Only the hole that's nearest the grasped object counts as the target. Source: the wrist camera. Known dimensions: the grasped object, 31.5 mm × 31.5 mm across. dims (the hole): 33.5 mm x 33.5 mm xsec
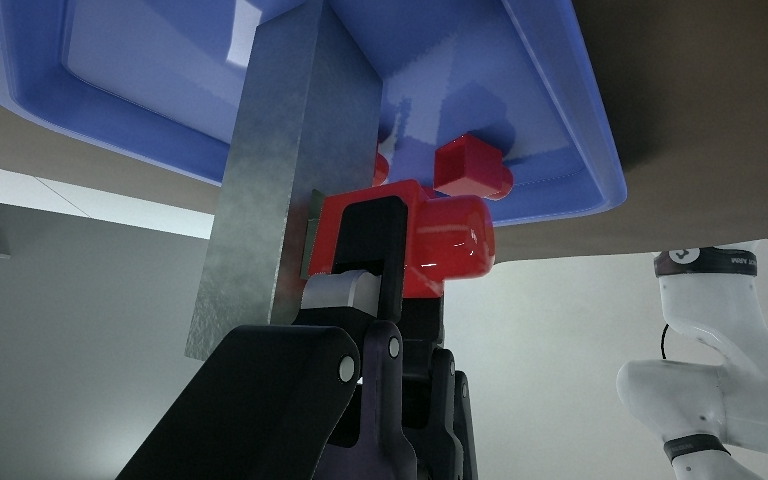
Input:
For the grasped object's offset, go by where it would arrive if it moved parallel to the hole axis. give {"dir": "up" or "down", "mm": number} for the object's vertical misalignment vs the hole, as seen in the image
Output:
{"dir": "down", "mm": 3.2}
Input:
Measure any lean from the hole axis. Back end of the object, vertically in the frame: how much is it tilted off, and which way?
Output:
4°, up
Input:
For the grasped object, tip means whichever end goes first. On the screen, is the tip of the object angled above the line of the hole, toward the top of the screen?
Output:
No
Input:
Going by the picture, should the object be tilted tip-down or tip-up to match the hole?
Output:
tip-up
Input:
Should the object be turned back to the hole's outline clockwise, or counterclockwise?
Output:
counterclockwise
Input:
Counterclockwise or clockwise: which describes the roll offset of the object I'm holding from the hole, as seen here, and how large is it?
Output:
Clockwise, 10°.
